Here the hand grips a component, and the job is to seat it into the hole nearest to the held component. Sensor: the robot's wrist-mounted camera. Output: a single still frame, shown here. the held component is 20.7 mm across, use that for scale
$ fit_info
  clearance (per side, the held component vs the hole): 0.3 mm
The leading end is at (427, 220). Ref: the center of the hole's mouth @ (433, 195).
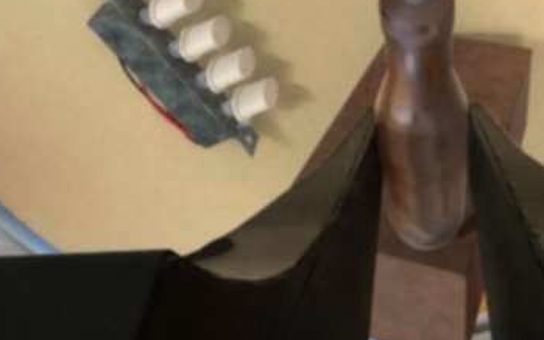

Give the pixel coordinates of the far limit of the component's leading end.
(426, 190)

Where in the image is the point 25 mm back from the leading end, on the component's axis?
(424, 170)

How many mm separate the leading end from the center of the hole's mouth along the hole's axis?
5 mm

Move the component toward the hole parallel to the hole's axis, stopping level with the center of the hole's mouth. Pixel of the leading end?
(427, 231)

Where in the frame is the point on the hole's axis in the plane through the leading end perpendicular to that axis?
(433, 183)

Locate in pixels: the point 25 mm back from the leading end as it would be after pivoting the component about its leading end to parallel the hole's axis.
(425, 154)

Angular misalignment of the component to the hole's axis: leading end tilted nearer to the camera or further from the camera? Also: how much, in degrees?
Further, 11 degrees

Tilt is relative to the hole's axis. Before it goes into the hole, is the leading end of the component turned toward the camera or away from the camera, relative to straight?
away

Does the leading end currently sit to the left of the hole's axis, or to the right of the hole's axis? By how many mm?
Left, 2 mm

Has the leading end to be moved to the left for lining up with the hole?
No

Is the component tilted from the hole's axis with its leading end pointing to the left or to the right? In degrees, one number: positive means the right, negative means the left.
0

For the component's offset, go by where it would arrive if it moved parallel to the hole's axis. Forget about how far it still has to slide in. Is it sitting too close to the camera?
Yes
